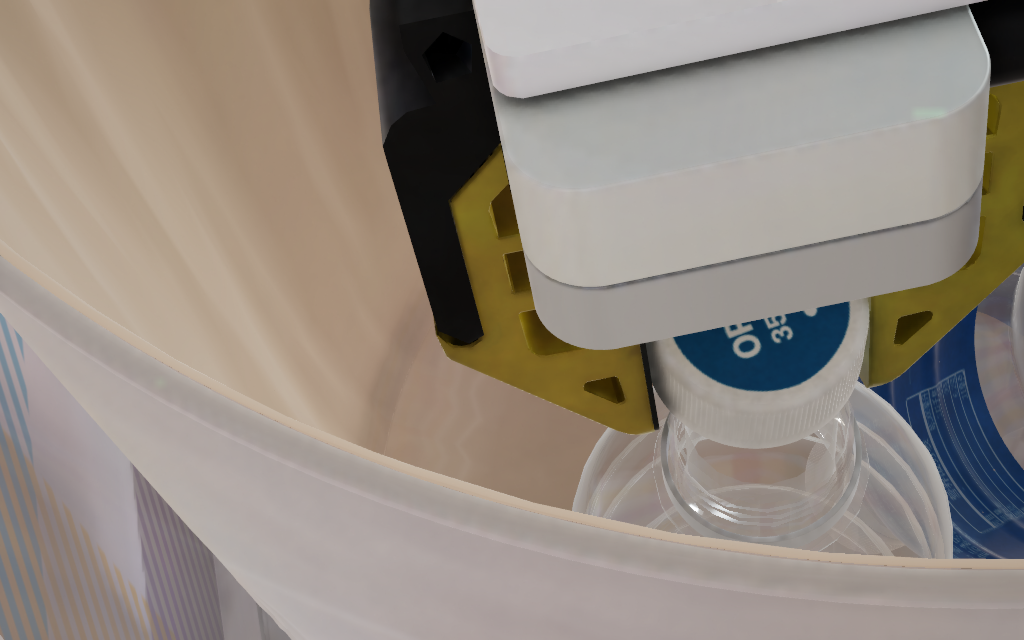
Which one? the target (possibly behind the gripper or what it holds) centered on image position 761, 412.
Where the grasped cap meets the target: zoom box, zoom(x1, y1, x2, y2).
zoom(520, 180, 930, 590)
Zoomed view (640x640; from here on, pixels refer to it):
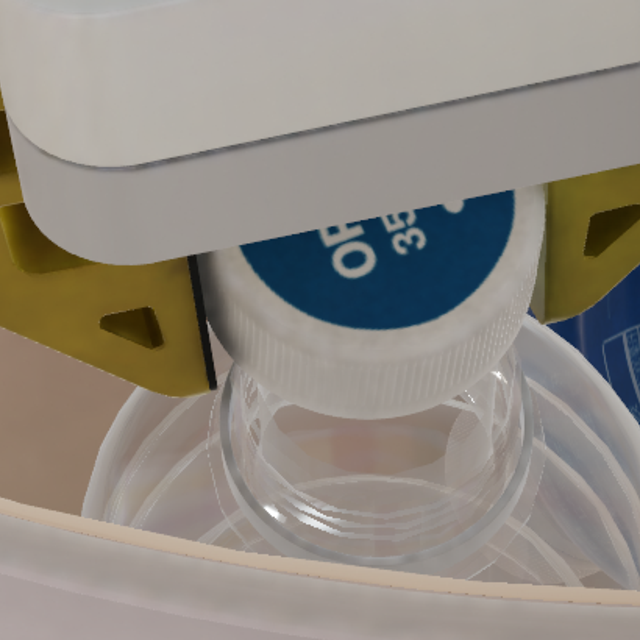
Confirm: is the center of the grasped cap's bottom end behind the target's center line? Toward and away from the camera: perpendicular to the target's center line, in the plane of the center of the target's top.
yes
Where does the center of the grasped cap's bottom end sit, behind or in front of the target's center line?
behind
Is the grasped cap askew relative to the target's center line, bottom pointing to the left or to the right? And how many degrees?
left, 2°
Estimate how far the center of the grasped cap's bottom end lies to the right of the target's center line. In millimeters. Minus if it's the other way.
-1
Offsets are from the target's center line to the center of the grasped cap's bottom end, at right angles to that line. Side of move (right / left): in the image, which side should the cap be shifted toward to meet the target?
Right
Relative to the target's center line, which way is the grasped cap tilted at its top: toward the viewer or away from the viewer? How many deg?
toward, 5°
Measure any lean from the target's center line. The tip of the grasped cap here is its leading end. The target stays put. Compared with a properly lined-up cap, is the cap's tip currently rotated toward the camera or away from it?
The tip is rotated 5° away from the camera.
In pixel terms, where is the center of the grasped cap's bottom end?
[363, 259]
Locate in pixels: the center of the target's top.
[376, 362]
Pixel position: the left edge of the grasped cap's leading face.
[194, 255]
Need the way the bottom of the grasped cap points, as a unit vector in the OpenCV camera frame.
[0.07, 0.38, 0.92]
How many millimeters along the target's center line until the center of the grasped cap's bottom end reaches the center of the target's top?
13 mm
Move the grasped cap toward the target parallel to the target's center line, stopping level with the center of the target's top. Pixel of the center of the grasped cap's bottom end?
[363, 321]
